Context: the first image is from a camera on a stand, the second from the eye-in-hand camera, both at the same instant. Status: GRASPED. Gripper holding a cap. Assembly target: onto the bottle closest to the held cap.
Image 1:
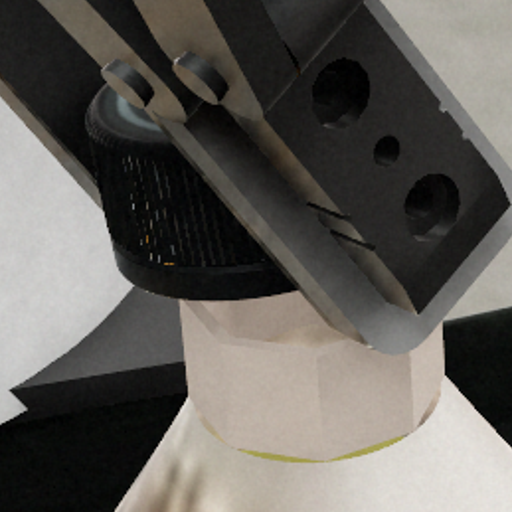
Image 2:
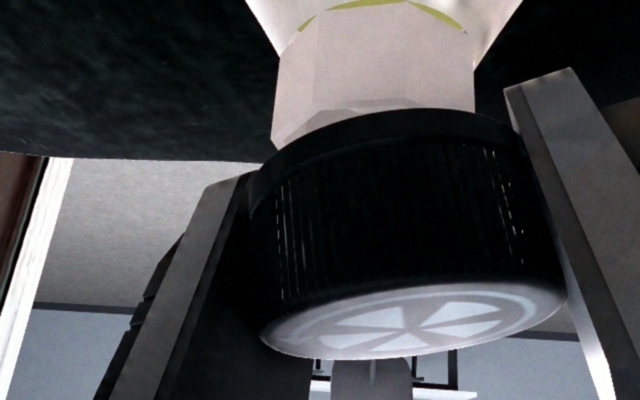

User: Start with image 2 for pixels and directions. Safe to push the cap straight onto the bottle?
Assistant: Not yet. Tilt the cap's rear end 10 degrees to the left and 5 degrees away from the viewer, pivoting on its leading end. Move the cap 2 mm to the left and 3 mm away from the viewer. Then slide it straight on.

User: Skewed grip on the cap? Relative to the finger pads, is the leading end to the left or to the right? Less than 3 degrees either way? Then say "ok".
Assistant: ok
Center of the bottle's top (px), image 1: [308, 284]
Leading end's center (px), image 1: [272, 228]
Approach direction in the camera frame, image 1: [0.04, 0.83, 0.55]
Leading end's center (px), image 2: [387, 190]
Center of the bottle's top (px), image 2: [374, 153]
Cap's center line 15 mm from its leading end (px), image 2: [407, 318]
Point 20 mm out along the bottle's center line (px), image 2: [367, 313]
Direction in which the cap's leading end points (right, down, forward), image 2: [-0.09, -0.89, 0.46]
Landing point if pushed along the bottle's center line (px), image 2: [388, 142]
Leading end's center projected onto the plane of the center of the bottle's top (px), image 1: [277, 281]
